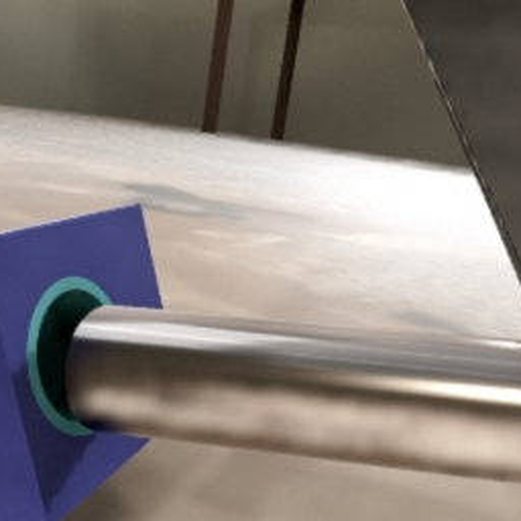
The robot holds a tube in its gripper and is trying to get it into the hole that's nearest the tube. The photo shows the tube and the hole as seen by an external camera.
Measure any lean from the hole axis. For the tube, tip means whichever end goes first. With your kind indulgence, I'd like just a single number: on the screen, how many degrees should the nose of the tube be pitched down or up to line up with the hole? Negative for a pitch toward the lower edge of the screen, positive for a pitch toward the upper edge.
-8°
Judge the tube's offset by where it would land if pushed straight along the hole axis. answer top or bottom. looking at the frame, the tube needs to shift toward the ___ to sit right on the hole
top
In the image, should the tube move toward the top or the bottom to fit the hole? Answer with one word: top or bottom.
top
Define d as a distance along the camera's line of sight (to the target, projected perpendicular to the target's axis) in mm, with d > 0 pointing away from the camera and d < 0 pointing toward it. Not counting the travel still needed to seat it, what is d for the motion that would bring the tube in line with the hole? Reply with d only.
-0.9
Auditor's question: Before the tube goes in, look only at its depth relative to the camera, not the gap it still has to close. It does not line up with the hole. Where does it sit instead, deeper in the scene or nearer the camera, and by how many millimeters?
Deeper in the scene, 0.9 mm
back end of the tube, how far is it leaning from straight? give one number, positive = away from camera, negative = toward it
-2°
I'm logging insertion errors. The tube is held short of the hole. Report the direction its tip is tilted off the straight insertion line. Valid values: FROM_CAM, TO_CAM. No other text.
FROM_CAM
